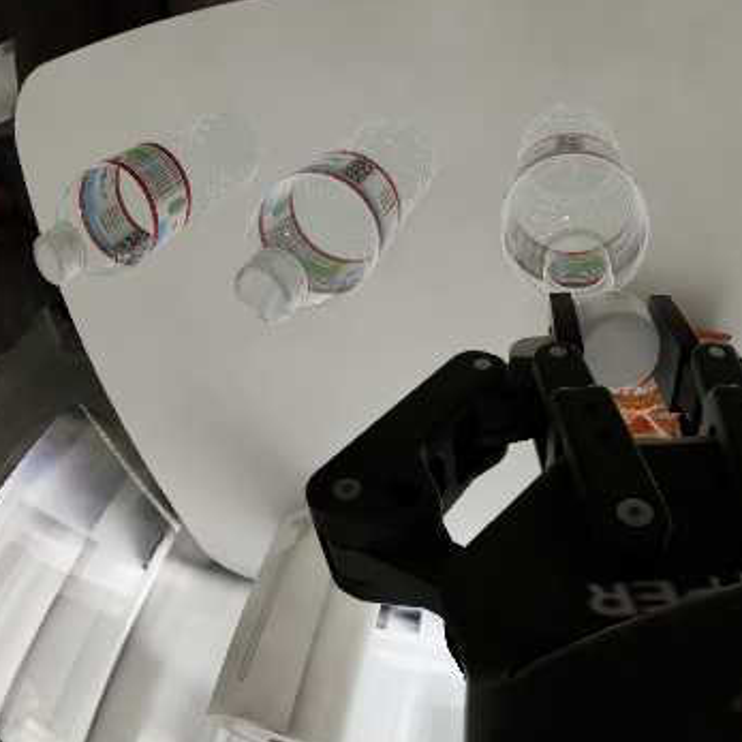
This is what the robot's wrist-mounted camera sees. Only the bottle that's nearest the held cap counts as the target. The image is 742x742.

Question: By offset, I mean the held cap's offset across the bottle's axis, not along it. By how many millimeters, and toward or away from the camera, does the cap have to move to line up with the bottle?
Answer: 7.2 mm toward the camera.
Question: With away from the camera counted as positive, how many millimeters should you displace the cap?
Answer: -7.2 mm
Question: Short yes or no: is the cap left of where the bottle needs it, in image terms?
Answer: No
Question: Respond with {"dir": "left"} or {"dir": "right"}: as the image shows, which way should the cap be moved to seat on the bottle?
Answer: {"dir": "left"}
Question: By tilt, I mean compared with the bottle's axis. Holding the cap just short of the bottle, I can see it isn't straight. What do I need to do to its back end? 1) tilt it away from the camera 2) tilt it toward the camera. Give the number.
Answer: 1
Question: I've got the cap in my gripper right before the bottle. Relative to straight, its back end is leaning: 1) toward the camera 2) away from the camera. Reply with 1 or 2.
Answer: 1
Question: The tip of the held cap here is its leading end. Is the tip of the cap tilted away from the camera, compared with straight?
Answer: Yes
